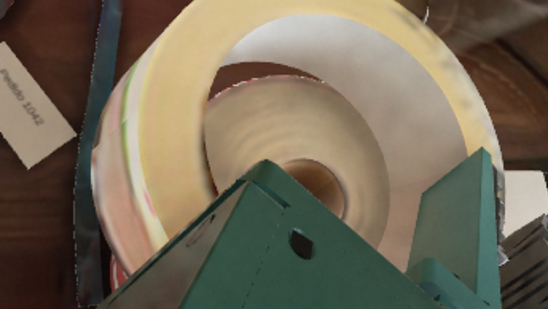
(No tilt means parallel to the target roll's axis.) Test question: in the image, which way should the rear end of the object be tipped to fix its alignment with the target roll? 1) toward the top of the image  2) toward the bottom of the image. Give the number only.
1
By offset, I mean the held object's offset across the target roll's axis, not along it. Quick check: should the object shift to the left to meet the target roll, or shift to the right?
It should shift to the right.
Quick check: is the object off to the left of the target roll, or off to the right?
It's off to the left.
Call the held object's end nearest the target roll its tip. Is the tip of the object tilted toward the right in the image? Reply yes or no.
no
